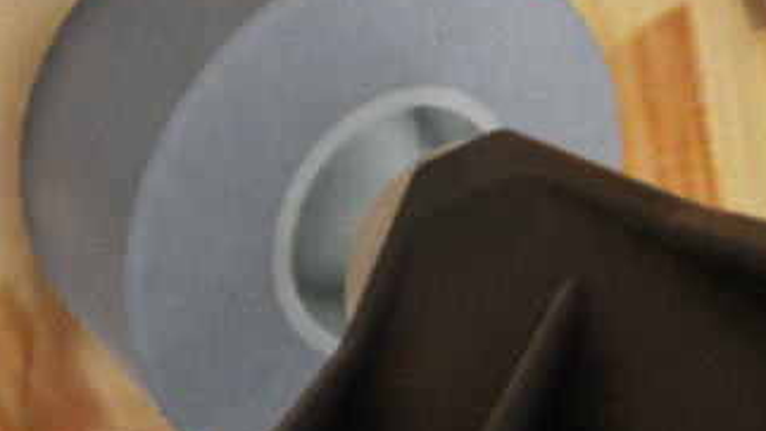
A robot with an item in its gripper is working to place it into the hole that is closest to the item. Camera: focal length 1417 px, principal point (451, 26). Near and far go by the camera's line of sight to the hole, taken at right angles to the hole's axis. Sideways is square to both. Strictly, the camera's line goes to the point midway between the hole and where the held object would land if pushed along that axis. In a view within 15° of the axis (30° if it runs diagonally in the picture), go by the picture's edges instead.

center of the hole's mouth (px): (403, 227)
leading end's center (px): (468, 270)
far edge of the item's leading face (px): (558, 329)
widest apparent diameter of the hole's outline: 256 px
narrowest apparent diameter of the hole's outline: 193 px
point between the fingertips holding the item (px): (549, 241)
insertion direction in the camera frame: [-0.57, -0.25, 0.79]
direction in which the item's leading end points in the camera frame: [-0.48, -0.15, 0.87]
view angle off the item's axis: 35 degrees
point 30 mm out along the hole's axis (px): (549, 324)
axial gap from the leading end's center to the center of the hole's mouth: 21 mm
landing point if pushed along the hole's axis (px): (371, 205)
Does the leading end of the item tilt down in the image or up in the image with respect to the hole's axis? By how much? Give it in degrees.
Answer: down, 1 degree
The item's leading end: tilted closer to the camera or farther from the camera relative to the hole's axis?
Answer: farther
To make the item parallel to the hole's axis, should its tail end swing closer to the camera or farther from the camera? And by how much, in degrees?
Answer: farther, 9 degrees
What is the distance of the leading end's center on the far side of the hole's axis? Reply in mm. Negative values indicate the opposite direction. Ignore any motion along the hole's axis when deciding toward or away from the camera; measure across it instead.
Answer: -6
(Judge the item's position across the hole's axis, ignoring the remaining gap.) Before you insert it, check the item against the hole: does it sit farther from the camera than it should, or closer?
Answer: Closer
